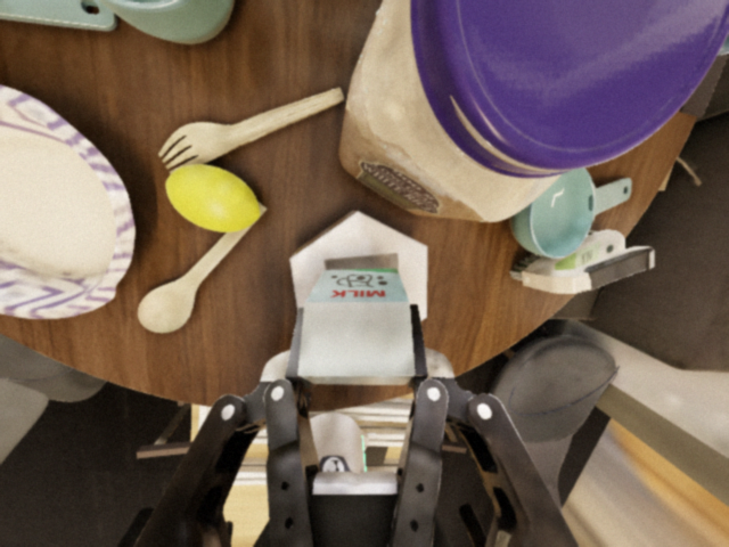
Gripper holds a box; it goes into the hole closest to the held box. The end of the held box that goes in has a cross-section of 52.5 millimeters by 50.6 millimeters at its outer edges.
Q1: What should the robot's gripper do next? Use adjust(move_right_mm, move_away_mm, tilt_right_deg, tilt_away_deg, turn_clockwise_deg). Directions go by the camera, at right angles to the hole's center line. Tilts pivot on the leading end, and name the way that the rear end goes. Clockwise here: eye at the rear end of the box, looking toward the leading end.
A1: adjust(4.5, -0.7, 10, 0, -1)
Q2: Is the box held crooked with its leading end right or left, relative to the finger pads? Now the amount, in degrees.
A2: 0°
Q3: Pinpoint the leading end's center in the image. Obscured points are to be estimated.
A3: (361, 301)
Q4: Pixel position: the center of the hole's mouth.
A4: (363, 290)
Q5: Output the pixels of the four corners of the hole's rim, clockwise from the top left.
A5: (323, 259), (398, 252), (399, 318), (330, 326)
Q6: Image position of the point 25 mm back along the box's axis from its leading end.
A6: (360, 318)
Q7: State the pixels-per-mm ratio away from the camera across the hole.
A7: 1.2
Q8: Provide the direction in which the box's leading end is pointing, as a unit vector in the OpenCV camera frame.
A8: [0.03, -0.33, 0.94]
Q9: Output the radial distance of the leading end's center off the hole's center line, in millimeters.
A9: 5
